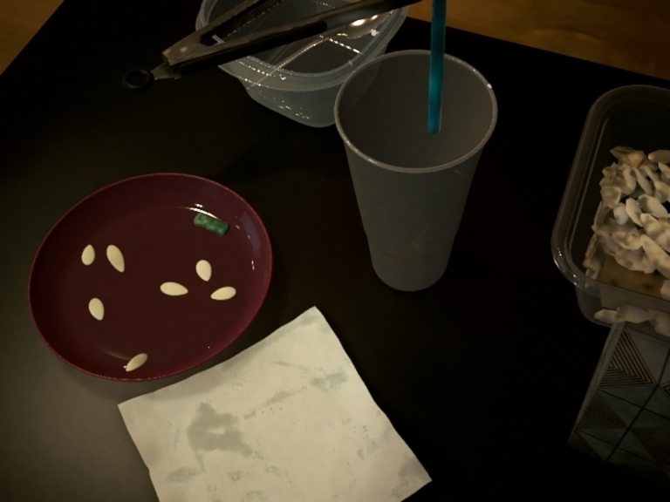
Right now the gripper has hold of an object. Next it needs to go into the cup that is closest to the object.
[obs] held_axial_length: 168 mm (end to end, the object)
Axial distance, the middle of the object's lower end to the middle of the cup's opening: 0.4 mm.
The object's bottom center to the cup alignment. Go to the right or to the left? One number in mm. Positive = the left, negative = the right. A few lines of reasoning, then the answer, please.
Bottom at (434, 130), cup at (415, 107)
Gap along the axis ≈ 0.4 mm
Pushed straight in, it lands at (434, 131)
Its miss has a component of 19.6 px to the right
Scale that way ≈ 1.68 px/mm
Offset = 19.6 / 1.68 = 11.7 mm
Answer: 11.7
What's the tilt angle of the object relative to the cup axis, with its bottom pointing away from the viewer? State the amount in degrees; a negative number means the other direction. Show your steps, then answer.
If it were straight, the object would be seen about 41° from end-on
It's seen about 41° from end-on
Its back end leans 41 - 41 = 0°
Answer: 0
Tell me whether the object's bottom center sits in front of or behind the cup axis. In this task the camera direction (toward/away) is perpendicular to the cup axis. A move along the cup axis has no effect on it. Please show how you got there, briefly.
Bottom at (434, 130), cup at (415, 107)
Gap along the axis ≈ 0.4 mm
Pushed straight in, it lands at (434, 131)
Its miss has a component of 23.3 px toward the viewer
Scale that way ≈ 1.26 px/mm
Offset = 23.3 / 1.26 = 18.5 mm
Answer: in front
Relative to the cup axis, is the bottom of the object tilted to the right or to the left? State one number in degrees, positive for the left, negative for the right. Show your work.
Bottom at (434, 130)
50 mm back along its center line: (436, 69)
If it were straight, that would be at (437, 69)
The difference has a component of 1.0 px to the left
At about 1.85 px/mm, that's 1.0 / 1.85 = 0.5 mm
Its back end leans asin(0.5 / 50) = 1° that way, so its bottom points to the right
Answer: -1
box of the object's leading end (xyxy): [427, 125, 440, 135]
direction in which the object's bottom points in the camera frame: [0.07, 0.55, 0.83]
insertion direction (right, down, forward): [0.06, 0.54, 0.84]
